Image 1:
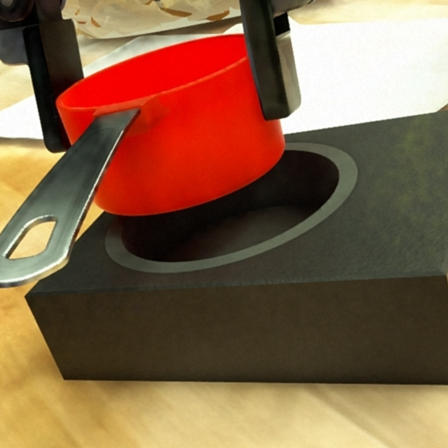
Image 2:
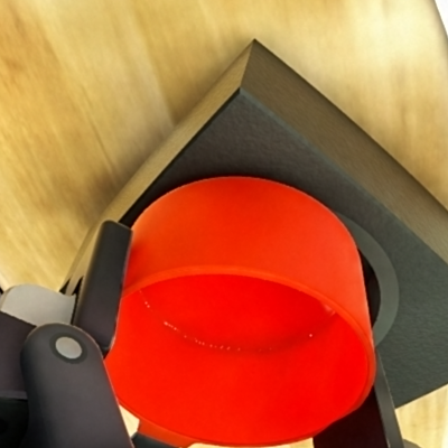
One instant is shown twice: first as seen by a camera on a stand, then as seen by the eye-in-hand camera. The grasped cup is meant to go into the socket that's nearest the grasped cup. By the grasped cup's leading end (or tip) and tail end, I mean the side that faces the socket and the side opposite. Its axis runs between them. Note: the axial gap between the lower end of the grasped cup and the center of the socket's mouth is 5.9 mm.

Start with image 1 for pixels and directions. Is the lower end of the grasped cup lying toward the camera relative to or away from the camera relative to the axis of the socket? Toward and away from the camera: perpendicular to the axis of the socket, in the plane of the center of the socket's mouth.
Away
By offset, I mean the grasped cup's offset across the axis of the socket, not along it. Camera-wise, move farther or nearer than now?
Nearer
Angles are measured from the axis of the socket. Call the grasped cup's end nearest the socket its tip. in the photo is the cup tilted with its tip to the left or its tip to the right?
left
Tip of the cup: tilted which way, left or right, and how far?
2° to the left
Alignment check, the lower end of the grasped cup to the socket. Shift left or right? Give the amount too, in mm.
Right, 8.2 mm
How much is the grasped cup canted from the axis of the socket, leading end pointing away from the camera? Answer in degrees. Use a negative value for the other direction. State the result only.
-3
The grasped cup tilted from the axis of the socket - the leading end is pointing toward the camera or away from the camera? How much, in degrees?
Toward, 3°
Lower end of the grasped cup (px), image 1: (189,174)
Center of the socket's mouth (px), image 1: (227,201)
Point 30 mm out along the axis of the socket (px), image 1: (196,105)
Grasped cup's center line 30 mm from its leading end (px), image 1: (161,78)
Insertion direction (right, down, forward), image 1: [0.31, 0.83, 0.47]
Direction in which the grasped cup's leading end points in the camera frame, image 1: [0.28, 0.86, 0.43]
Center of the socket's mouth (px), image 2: (264,301)
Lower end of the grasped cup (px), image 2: (241,273)
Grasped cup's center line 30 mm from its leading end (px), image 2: (230,366)
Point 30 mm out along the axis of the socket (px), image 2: (251,390)
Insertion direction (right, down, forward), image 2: [0.16, -0.71, 0.69]
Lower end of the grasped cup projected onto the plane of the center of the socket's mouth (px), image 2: (244,257)
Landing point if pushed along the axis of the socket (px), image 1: (194,191)
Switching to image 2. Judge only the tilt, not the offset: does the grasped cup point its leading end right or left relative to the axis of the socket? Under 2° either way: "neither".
Left
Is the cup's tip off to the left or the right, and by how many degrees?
The left, 3°
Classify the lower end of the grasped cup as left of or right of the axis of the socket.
Left
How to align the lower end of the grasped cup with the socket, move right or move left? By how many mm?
Right, 7.2 mm
